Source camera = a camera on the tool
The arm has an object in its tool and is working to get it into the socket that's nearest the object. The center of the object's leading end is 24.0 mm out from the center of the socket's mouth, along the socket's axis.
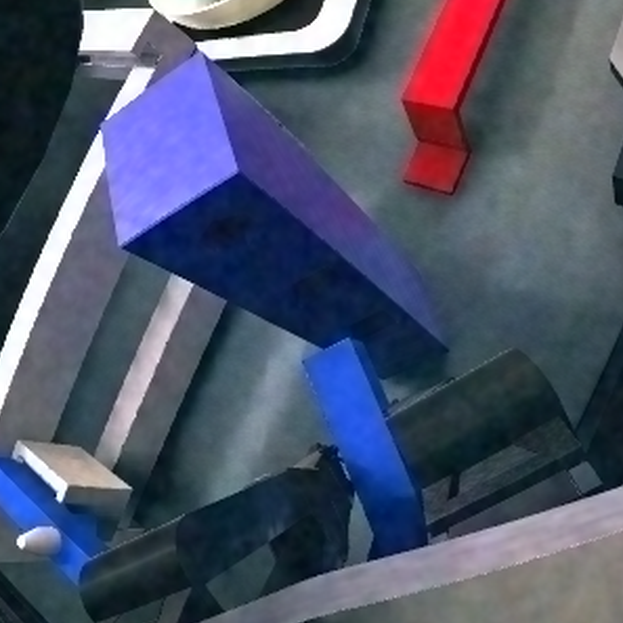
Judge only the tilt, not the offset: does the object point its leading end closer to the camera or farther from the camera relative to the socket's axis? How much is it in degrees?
closer, 9 degrees
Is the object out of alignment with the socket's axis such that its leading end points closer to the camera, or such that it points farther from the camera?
closer
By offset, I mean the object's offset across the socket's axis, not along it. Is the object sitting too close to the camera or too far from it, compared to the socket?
Too close
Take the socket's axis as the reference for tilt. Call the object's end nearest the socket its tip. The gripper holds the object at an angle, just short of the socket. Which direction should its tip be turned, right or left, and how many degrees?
Right, 5 degrees
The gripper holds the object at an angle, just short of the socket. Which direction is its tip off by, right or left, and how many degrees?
Left, 5 degrees
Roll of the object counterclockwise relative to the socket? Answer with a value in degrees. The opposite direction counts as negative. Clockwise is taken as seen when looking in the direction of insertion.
-3
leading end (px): (332, 350)
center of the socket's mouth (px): (313, 288)
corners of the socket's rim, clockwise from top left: (274, 294), (327, 266), (350, 284), (299, 309)
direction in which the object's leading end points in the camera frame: [-0.38, -0.91, 0.16]
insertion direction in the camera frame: [-0.27, -0.91, 0.30]
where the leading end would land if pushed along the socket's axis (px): (306, 272)
